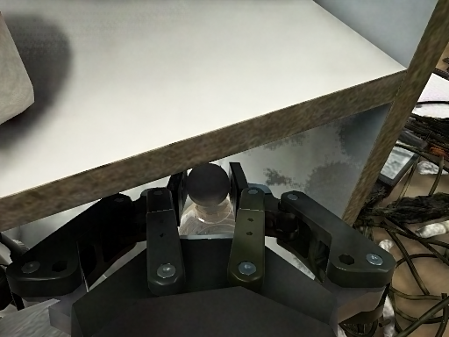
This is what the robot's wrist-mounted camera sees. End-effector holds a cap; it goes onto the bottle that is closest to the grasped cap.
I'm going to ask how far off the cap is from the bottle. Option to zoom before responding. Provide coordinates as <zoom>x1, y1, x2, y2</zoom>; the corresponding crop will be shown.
<zoom>150, 140, 250, 240</zoom>
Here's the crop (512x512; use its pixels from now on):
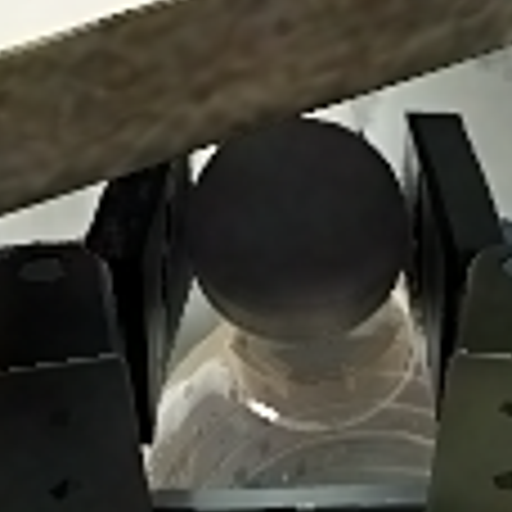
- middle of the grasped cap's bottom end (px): (298, 242)
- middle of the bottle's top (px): (313, 304)
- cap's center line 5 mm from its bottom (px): (297, 226)
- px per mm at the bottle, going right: 8.0
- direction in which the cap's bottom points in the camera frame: [-0.03, 0.43, 0.90]
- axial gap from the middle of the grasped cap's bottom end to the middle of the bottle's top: 9.6 mm
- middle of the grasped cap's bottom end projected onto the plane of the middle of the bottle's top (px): (306, 287)

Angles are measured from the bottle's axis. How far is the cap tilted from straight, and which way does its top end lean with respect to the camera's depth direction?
14 degrees, top end toward the camera

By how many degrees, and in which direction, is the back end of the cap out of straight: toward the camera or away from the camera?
14°, toward the camera

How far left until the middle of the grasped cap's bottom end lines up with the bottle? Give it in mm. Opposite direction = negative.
-0.6

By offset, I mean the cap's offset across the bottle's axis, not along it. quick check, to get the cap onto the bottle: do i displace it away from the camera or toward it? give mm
toward the camera, 2.8 mm
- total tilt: 14 degrees
